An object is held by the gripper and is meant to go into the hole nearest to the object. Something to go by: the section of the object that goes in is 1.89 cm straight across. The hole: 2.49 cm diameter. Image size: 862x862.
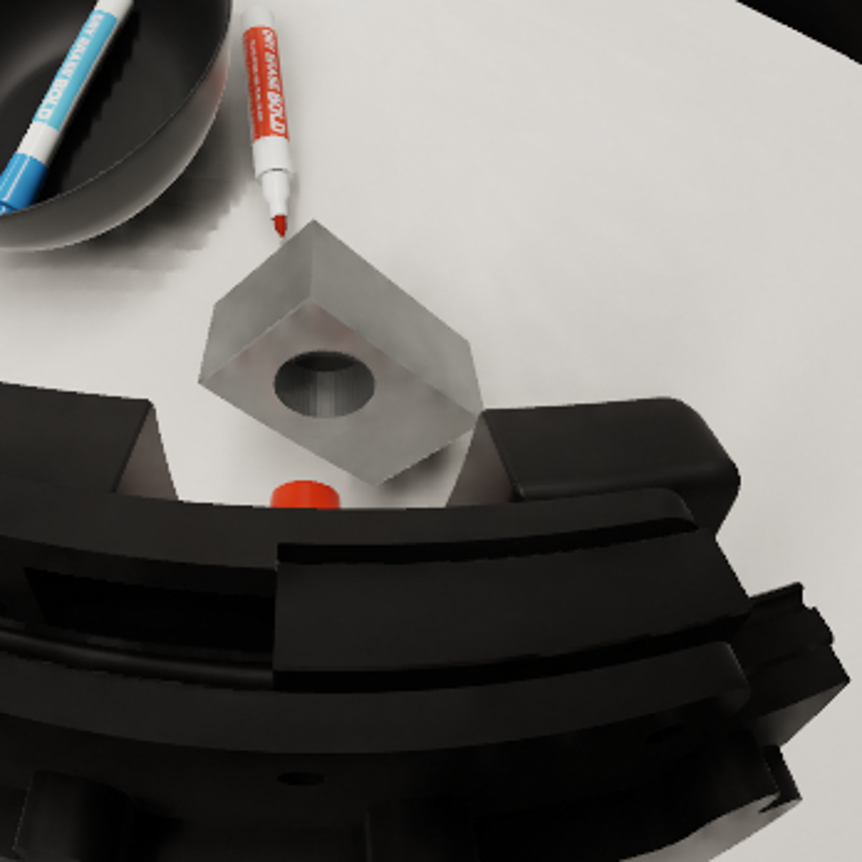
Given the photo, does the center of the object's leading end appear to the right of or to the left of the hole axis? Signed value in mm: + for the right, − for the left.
-4
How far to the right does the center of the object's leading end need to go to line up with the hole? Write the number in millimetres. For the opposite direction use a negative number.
4
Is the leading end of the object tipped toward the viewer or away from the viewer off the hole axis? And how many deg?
0°
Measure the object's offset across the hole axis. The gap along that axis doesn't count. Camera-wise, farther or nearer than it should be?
Farther
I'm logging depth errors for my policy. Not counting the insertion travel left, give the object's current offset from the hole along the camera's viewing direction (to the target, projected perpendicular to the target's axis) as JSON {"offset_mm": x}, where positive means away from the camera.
{"offset_mm": 18}
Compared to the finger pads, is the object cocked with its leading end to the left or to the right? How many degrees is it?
Hard to tell from this view: probably between 33° left and 25° right. I'd look again from closer, or from another side.
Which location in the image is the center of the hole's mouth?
x=324, y=386
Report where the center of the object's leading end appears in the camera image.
x=305, y=498
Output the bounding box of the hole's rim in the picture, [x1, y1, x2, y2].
[273, 350, 375, 418]
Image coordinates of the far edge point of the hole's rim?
x=323, y=418
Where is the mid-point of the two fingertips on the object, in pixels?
x=300, y=522
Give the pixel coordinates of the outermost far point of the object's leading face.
x=305, y=516
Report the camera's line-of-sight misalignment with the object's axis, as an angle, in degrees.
57
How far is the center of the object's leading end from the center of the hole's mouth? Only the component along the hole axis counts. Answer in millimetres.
22 mm
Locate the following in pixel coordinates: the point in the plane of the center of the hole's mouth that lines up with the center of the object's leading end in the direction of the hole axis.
x=308, y=430
